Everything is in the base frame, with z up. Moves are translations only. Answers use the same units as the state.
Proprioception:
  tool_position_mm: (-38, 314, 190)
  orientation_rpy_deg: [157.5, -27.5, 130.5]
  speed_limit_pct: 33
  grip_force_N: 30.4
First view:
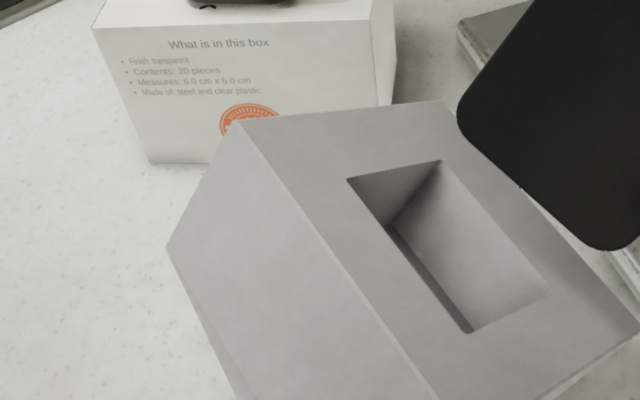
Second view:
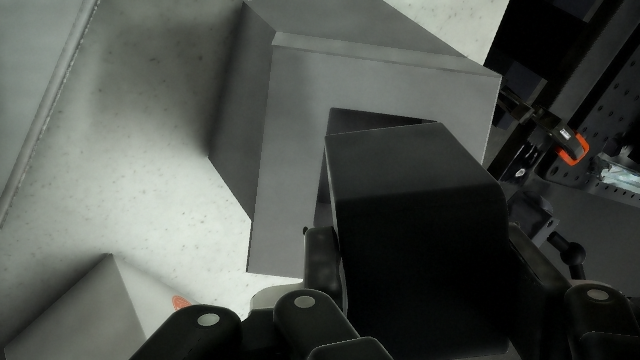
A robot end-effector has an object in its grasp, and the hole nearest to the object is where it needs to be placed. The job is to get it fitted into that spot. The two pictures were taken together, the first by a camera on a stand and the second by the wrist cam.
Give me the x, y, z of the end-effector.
(-38, 314, 190)
